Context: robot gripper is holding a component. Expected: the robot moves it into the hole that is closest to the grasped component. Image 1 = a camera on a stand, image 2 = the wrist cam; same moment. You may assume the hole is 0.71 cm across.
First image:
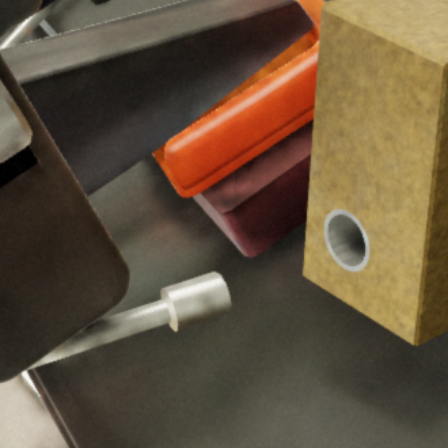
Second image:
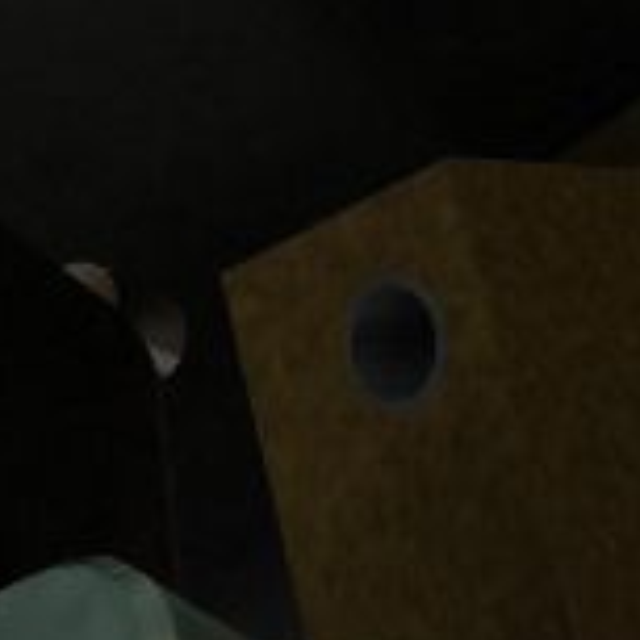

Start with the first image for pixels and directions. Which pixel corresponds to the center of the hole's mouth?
[346, 240]

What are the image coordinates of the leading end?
[223, 292]

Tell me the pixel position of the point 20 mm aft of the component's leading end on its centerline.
[70, 342]

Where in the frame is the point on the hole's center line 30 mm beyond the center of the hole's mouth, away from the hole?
[166, 317]

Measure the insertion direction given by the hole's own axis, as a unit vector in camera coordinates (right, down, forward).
[0.74, -0.28, 0.61]

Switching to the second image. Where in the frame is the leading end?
[148, 341]

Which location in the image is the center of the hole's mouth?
[393, 343]

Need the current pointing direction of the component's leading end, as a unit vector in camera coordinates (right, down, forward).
[0.54, 0.34, 0.77]

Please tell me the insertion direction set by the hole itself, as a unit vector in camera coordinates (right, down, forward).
[0.74, 0.10, 0.67]

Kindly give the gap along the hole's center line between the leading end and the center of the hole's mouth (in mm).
20.8 mm

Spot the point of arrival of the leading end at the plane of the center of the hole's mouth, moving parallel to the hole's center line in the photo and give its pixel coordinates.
[396, 338]

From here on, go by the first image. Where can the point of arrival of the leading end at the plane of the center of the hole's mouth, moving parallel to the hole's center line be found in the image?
[344, 240]

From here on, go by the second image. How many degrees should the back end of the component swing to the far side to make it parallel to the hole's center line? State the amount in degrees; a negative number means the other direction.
13.9

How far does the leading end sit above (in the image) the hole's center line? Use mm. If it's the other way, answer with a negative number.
0.3
